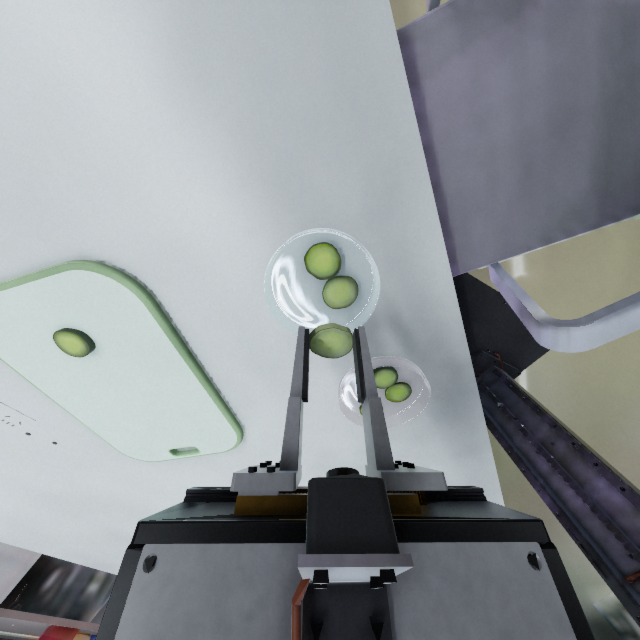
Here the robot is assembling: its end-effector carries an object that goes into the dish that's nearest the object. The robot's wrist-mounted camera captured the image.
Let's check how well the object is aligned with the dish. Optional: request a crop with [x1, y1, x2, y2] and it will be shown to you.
[250, 180, 530, 460]
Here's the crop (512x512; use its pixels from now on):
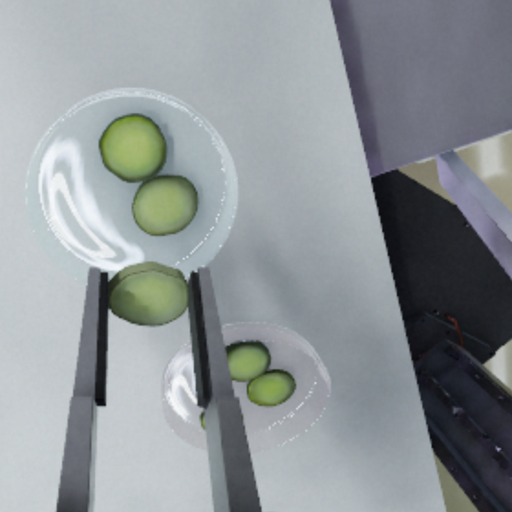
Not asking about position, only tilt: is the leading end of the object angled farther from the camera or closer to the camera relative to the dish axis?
closer
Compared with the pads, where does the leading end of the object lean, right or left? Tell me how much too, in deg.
Can't tell exactly from this view: somewhere between 25° left and 5° right. A closer look or another angle would help.
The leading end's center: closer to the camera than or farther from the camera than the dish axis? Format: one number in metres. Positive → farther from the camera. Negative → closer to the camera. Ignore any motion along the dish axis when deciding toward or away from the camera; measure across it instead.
0.021
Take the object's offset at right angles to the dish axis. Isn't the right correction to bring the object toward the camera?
Yes
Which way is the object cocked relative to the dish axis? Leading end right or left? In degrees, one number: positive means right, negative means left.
0
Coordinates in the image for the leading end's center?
[147, 290]
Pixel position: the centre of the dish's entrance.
[131, 207]
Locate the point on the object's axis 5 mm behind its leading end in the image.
[147, 299]
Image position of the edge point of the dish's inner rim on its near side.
[125, 96]
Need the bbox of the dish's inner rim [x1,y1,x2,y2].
[28, 96, 233, 292]
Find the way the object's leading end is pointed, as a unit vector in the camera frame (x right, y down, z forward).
[-0.01, -0.62, 0.79]
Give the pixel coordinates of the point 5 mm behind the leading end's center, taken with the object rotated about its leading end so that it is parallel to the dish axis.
[147, 297]
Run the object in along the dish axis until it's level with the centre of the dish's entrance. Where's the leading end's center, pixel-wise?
[144, 247]
